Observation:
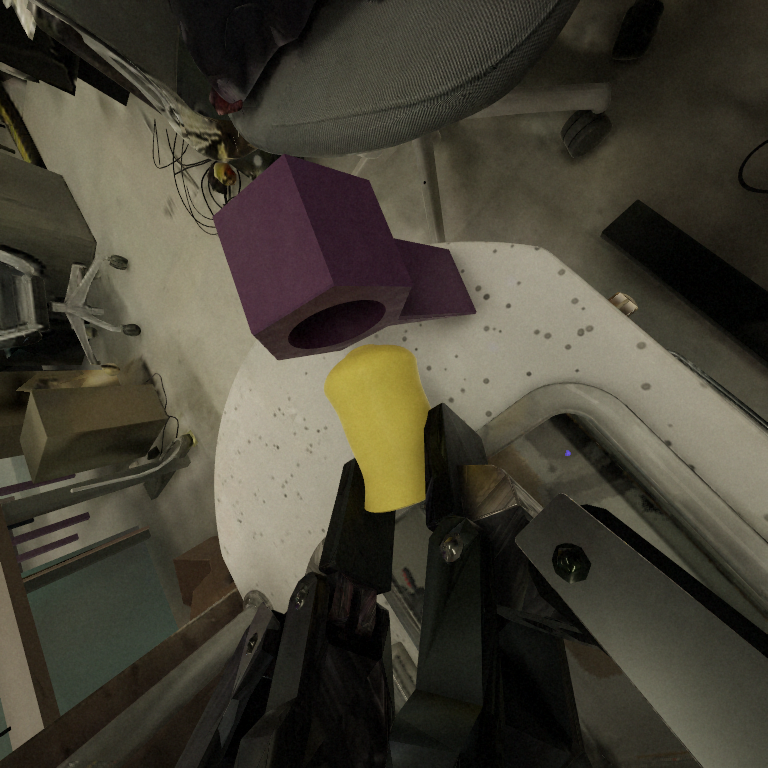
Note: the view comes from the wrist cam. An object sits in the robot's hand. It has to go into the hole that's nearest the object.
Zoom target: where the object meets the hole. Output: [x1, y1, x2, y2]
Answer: [270, 200, 580, 510]
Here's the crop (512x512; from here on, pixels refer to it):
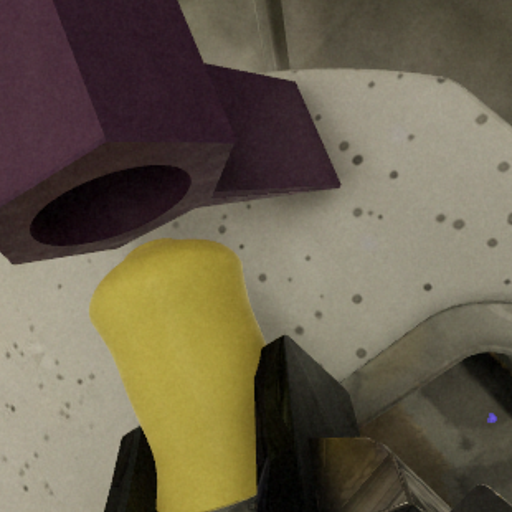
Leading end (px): (148, 245)
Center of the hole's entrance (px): (113, 210)
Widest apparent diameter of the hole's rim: 169 px
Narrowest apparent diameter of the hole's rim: 61 px
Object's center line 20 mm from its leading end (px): (183, 335)
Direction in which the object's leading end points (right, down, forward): [-0.37, -0.92, 0.12]
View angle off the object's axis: 74.8°
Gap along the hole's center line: 9.8 mm
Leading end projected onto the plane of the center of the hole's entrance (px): (132, 203)

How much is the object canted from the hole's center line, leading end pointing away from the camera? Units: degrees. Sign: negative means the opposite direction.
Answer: 0.1

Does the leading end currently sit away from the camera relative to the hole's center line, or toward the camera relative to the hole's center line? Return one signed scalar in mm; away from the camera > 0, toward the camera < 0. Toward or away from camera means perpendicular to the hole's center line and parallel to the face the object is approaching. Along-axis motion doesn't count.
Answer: 0.4

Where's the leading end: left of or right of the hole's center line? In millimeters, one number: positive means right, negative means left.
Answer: 4.2

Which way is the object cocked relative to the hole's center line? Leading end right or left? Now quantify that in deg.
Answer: 0.4° left
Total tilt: 0.4°
